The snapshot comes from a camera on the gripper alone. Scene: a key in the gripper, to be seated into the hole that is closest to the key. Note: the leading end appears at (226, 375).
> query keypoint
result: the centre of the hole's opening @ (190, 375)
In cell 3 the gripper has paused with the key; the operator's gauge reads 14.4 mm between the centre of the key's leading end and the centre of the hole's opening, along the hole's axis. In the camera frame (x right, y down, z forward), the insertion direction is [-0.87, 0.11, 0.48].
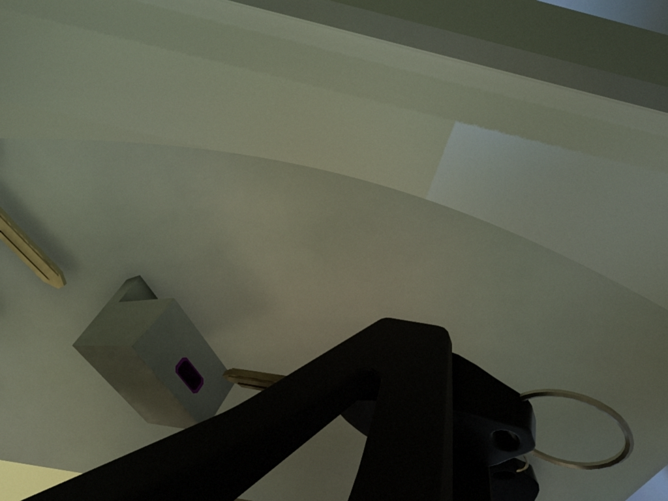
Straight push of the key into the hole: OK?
Not yet. Tilt the key's back end 4.2° up in the image, pivoting on its leading end. Roll it 13.1° clockwise, as seen from its back end. Then push it straight in.
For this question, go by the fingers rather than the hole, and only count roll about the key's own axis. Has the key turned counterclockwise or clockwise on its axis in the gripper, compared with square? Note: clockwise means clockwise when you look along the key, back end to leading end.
counterclockwise
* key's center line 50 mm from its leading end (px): (392, 403)
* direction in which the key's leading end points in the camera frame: [-0.85, 0.05, 0.52]
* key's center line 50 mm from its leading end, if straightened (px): (394, 385)
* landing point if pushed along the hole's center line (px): (190, 373)
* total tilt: 4.4°
